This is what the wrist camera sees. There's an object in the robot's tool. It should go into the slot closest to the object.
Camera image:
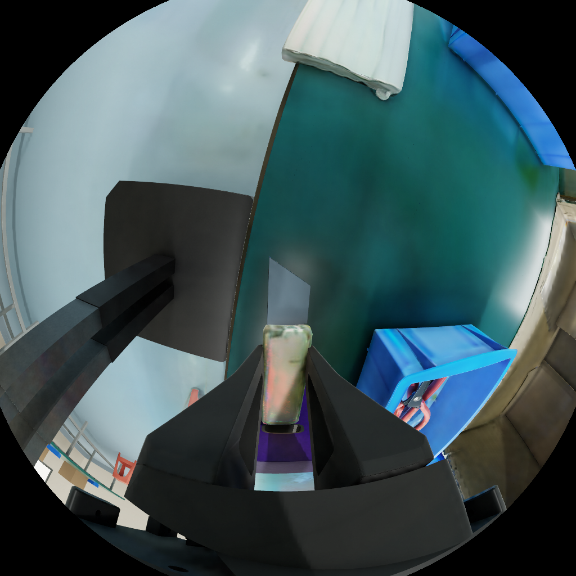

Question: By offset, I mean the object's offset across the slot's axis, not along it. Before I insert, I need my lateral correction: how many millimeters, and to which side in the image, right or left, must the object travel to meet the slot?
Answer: 2.9 mm, right

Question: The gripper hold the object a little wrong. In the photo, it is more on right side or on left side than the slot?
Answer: Left side

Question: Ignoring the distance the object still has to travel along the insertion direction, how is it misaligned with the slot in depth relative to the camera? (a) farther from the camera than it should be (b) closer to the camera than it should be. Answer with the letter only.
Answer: a

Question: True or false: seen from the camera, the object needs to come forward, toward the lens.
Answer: True

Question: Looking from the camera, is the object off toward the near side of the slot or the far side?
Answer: Far side

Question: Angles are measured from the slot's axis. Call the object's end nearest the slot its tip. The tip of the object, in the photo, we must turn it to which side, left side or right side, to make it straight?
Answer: left

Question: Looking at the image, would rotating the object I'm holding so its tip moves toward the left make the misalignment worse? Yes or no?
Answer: No

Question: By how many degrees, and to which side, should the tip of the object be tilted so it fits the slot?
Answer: 2° to the left
